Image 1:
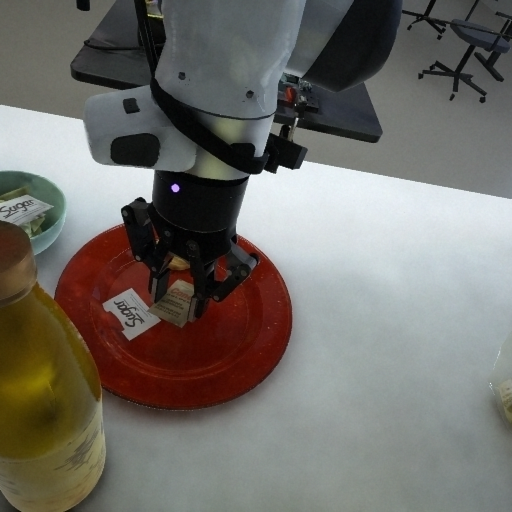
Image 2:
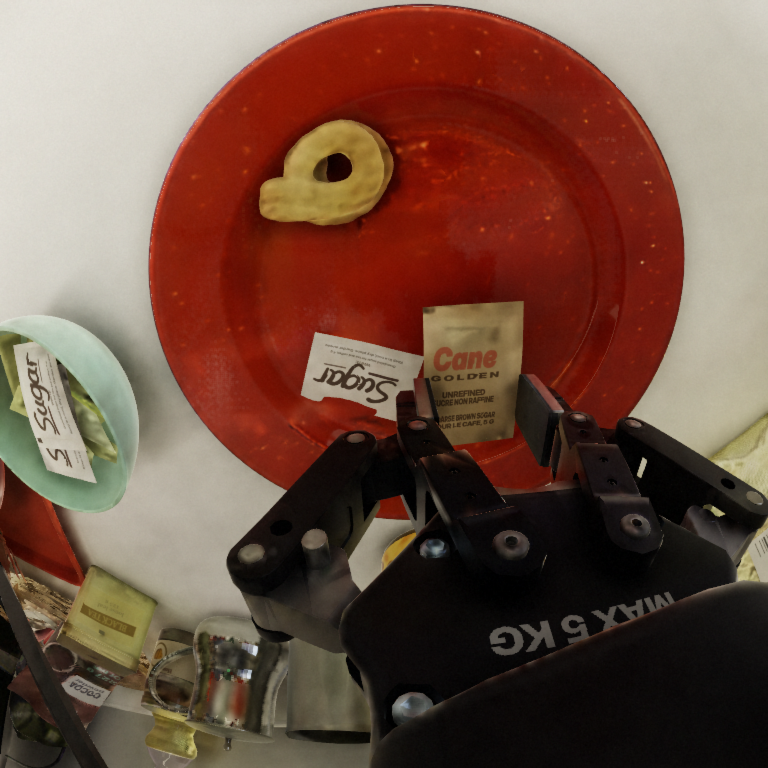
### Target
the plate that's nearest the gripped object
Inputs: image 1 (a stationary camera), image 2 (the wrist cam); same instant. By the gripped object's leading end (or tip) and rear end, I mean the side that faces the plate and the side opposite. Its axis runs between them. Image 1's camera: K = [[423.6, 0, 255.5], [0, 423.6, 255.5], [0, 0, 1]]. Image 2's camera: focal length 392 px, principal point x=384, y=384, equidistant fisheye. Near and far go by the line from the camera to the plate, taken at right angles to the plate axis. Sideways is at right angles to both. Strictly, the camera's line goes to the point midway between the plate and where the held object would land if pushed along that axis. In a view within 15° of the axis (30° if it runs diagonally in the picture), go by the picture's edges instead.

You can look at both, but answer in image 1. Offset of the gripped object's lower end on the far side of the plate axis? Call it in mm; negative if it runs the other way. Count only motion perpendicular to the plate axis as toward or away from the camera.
-22.4
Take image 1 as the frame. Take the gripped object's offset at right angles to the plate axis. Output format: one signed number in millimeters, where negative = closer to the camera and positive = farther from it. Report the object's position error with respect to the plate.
-22.4
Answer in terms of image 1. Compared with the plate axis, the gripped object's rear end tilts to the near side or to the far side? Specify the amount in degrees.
Far side, 8 degrees
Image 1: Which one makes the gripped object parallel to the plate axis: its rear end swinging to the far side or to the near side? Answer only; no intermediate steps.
Near side
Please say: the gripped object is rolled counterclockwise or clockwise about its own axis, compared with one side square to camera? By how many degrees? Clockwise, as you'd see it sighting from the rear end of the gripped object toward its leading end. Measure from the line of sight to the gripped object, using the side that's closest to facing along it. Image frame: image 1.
Clockwise, 24 degrees
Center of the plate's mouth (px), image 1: x=180, y=296
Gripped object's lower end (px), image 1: x=180, y=302
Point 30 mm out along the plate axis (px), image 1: x=183, y=279
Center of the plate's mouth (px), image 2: x=440, y=314
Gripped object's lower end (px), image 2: x=472, y=377
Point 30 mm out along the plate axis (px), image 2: x=454, y=343
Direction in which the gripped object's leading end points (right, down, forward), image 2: [0.03, -0.39, 0.92]
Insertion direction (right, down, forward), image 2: [-0.04, -0.50, 0.86]
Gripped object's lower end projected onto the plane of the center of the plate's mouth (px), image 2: x=462, y=355
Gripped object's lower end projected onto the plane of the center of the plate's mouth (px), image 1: x=178, y=312
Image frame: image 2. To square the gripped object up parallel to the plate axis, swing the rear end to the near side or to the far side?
Far side
